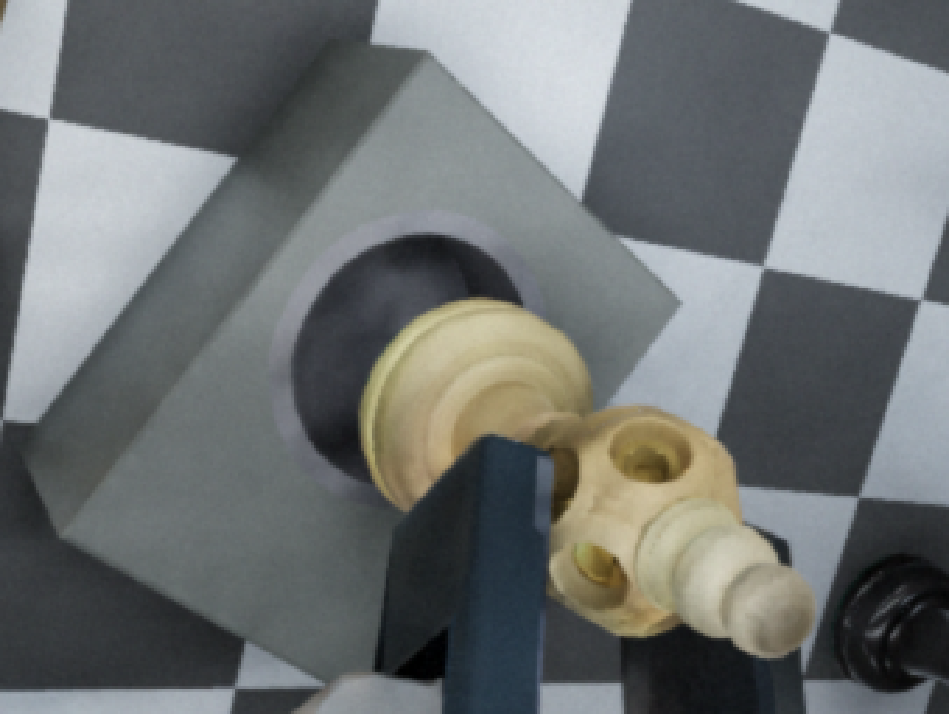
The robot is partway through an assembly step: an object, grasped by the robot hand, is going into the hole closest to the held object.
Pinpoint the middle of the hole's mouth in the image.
(416, 363)
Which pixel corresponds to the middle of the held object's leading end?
(463, 410)
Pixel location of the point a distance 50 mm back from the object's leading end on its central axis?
(680, 549)
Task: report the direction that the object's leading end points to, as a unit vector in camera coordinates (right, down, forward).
[-0.42, -0.27, 0.87]
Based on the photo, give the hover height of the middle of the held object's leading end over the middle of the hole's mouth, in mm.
2 mm
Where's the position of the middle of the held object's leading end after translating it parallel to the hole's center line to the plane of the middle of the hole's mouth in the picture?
(455, 404)
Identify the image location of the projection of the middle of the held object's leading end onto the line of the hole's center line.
(424, 368)
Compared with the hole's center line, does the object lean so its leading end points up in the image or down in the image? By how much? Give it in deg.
Down, 3°
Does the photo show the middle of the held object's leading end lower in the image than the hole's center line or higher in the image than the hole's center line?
Lower
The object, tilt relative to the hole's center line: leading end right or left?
Right
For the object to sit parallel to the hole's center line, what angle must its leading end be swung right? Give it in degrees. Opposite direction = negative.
-3
